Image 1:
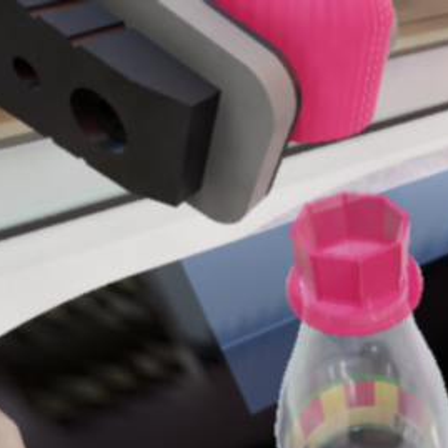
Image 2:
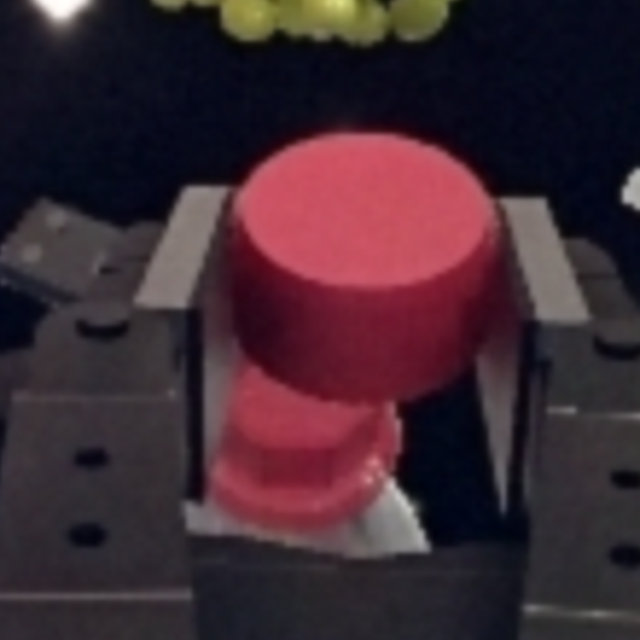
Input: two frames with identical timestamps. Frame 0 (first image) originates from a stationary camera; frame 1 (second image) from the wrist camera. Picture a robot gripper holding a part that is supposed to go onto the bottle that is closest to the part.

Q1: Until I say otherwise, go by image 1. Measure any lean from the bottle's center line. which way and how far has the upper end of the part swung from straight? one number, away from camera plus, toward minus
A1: -2.4°
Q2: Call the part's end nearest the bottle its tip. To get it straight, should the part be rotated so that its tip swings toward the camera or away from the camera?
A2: Toward the camera
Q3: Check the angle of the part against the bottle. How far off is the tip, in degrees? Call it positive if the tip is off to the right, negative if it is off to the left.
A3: -11.6°
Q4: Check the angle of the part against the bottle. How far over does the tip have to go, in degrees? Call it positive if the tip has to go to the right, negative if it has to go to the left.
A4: +11.6°
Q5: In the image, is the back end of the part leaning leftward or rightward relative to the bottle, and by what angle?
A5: Rightward, 11.6°
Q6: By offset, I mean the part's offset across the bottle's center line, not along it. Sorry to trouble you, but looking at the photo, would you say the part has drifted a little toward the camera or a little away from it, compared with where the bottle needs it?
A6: toward
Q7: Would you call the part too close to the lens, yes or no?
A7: Yes
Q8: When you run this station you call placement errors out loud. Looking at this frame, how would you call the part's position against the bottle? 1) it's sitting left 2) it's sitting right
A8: 1
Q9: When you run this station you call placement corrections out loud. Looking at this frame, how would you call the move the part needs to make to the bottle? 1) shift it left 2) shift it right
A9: 2
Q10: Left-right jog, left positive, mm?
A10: -9.9 mm
